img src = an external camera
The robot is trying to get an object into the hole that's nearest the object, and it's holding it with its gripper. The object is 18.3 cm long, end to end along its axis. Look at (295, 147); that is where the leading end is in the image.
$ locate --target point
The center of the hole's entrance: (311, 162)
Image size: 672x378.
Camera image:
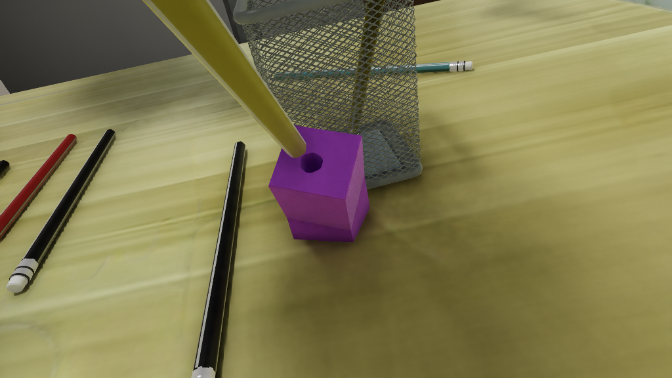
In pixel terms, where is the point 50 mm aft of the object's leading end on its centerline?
(245, 84)
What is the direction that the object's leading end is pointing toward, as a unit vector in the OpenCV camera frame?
[0.12, 0.17, 0.98]
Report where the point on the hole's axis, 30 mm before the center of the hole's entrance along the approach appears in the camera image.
(296, 114)
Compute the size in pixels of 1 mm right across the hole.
2.6
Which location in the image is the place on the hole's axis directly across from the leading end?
(305, 142)
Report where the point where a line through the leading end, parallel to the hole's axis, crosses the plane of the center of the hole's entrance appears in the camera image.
(302, 166)
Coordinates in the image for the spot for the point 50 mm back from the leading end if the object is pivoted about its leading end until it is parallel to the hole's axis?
(254, 31)
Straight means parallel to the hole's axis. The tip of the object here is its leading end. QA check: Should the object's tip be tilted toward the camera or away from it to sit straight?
The tip should be tilted 15° toward the camera.
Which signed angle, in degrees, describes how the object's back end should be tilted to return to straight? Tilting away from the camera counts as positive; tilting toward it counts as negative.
+15°
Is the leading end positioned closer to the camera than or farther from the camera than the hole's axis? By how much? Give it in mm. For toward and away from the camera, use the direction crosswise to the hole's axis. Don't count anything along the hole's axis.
Closer, 1 mm
